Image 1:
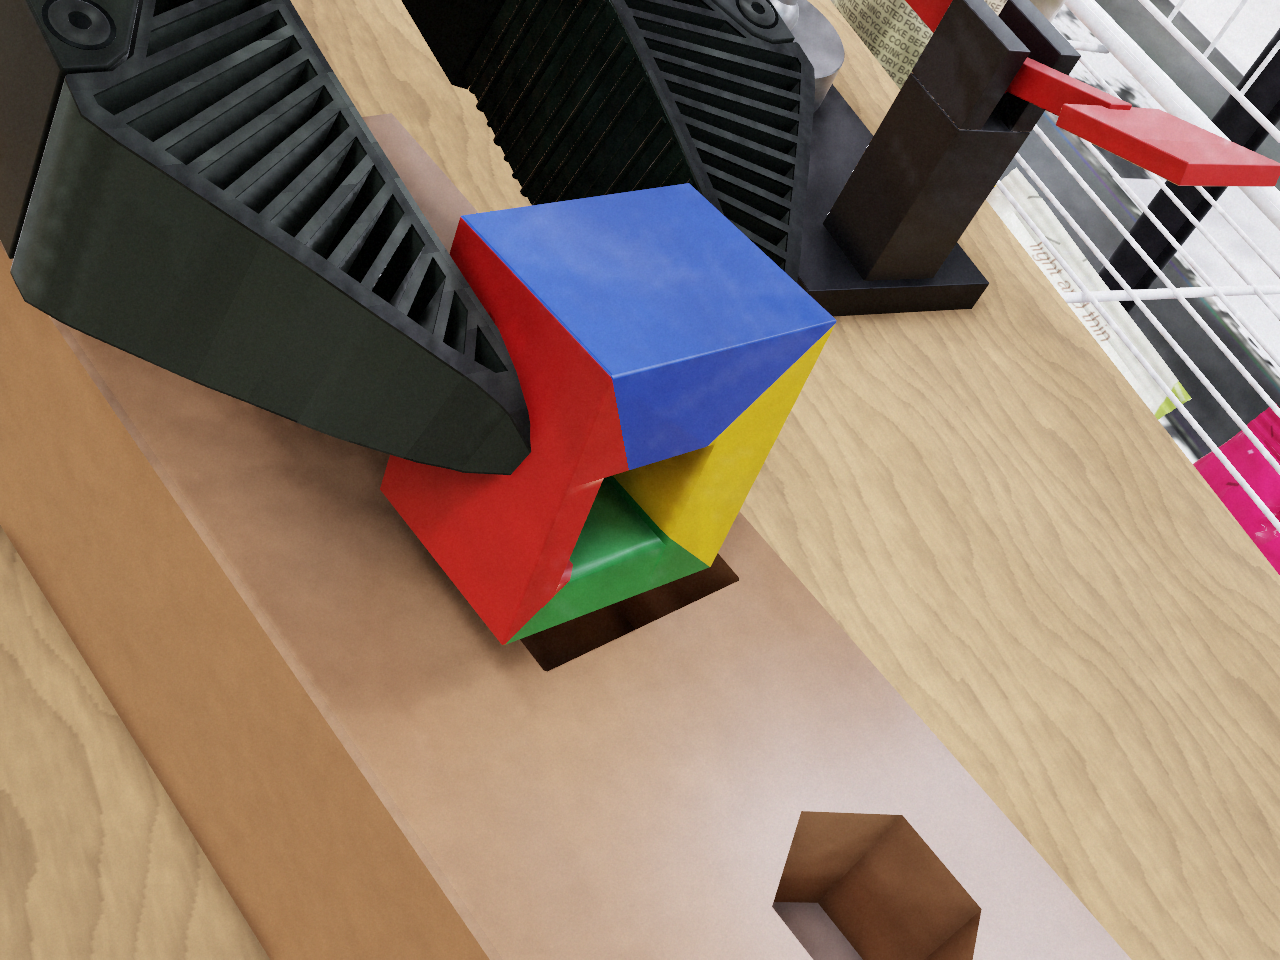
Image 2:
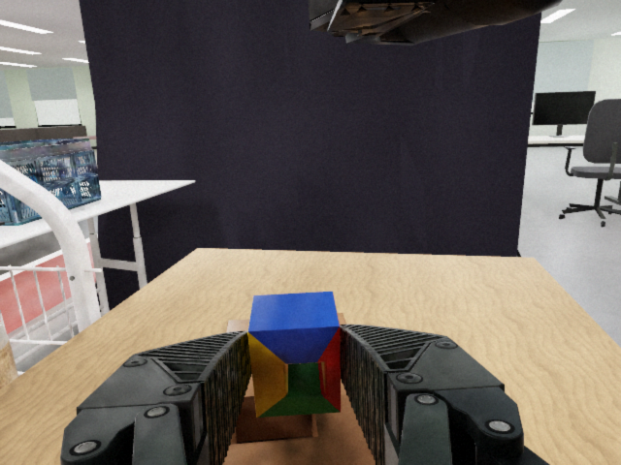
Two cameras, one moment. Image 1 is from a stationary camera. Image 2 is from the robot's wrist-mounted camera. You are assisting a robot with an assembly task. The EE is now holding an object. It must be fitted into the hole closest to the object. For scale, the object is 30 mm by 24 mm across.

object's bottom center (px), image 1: (548, 529)
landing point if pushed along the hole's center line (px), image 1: (524, 576)
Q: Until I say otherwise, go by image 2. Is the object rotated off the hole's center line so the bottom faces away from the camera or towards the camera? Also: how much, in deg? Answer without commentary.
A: 5 degrees away
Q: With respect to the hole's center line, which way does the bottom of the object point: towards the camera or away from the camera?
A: away
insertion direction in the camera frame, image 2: [0.03, 0.96, 0.27]
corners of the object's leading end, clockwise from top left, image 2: (260, 373), (334, 369), (341, 412), (256, 418)
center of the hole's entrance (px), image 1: (582, 542)
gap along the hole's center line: 8.7 mm
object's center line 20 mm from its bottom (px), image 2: (295, 347)
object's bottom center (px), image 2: (298, 391)
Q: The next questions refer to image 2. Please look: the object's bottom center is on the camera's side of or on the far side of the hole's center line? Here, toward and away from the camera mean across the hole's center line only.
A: far side
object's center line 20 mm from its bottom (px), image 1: (603, 394)
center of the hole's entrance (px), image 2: (272, 415)
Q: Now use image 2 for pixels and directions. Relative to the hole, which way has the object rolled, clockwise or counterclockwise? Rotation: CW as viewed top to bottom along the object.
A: clockwise
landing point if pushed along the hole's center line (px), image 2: (299, 411)
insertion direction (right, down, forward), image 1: [-0.36, 0.65, 0.67]
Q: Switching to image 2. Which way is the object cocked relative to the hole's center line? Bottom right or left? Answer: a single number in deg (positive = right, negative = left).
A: +1
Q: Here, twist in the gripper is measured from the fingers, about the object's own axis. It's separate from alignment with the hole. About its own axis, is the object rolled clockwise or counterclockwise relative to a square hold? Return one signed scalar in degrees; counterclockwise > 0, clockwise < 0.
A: 0
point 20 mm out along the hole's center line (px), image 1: (643, 429)
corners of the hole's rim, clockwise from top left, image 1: (414, 501), (614, 432), (740, 579), (545, 672)
